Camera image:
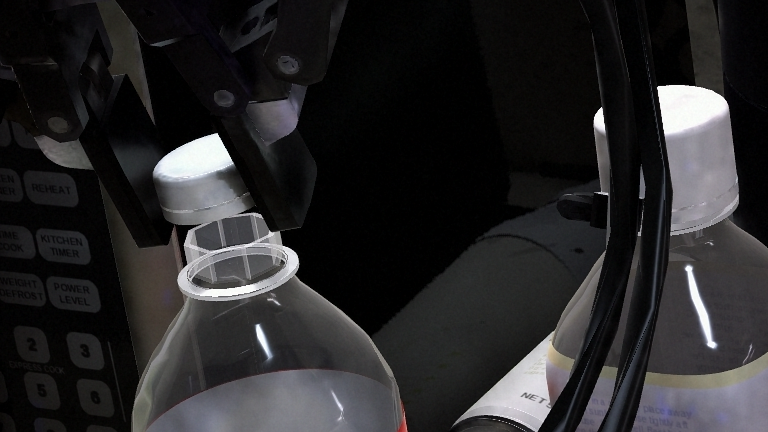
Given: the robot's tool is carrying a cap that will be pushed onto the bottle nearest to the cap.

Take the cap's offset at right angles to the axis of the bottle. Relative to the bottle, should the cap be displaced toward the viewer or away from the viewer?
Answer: Away from the viewer

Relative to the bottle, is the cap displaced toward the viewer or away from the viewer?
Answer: Toward the viewer
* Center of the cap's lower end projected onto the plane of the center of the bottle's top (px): [230, 239]

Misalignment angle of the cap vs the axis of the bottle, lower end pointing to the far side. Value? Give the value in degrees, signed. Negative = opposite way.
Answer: -2

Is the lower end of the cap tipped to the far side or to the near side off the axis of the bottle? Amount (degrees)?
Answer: 2° to the near side
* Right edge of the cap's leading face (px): [280, 179]
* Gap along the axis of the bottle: 10.5 mm
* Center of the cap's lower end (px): [222, 198]
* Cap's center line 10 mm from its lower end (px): [209, 159]
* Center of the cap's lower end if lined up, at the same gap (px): [222, 191]
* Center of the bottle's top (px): [230, 232]
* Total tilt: 8°
